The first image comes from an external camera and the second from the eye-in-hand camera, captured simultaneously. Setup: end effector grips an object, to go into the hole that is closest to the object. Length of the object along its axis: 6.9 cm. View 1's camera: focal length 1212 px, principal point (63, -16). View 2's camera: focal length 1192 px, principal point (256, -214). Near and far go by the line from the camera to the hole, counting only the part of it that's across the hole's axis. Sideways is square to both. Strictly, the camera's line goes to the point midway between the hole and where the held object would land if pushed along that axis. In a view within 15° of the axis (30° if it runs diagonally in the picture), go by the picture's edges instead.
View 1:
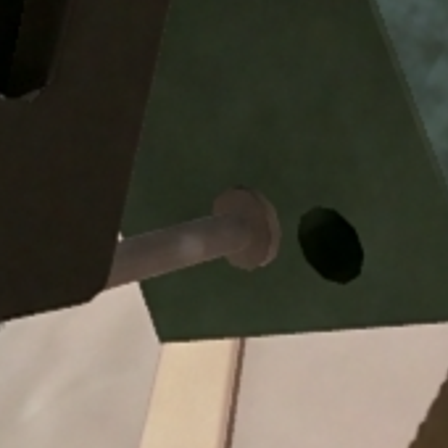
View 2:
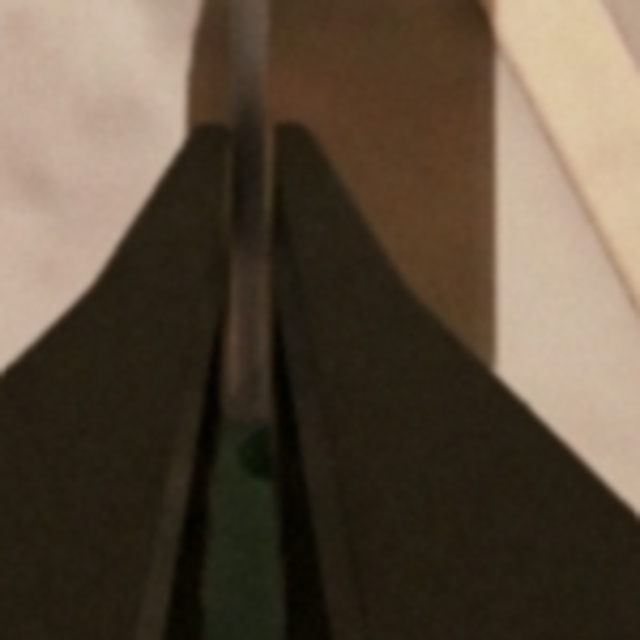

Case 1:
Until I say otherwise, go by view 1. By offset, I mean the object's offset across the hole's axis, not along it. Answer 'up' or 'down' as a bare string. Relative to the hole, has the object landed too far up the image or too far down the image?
up

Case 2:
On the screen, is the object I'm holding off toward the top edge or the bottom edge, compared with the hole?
top

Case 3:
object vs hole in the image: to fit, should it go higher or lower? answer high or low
low

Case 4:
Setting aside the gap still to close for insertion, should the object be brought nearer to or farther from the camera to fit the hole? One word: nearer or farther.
farther

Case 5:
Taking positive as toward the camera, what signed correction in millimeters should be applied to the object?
-4 mm

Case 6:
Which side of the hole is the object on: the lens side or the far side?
the lens side

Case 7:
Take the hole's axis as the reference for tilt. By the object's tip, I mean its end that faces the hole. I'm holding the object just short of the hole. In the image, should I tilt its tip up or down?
Up
